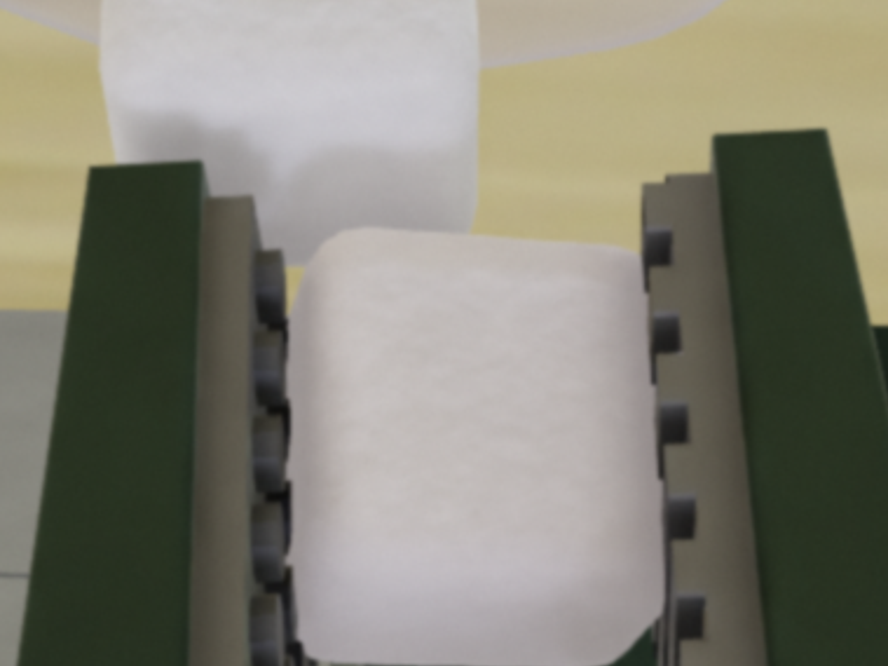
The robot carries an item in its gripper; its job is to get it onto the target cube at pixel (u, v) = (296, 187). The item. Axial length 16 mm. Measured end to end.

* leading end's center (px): (468, 283)
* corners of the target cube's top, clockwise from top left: (109, 84), (469, 77), (464, 279), (139, 287)
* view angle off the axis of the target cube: 54°
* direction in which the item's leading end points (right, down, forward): [-0.03, -0.89, 0.46]
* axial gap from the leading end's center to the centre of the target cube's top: 3.4 mm
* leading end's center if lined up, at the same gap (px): (296, 252)
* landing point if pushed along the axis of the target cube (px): (465, 219)
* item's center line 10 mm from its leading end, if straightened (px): (478, 481)
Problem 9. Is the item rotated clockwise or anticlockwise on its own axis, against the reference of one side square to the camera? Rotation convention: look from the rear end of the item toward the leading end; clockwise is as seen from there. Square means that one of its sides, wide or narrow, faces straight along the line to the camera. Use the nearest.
clockwise
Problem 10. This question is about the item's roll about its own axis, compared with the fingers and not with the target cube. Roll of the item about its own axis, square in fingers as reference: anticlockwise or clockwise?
clockwise
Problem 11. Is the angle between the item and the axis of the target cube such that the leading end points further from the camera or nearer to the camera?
nearer
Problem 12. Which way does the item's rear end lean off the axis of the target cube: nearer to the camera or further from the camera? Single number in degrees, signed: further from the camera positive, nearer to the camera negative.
6
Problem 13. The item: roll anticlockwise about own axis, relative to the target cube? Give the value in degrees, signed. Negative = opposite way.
-11
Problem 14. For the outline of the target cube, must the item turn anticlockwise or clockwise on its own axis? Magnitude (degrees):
11° anticlockwise
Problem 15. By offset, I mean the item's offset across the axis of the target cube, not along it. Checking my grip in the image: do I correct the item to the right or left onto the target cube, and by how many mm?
Left, 7.5 mm
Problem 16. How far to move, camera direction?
2.7 mm toward the camera.
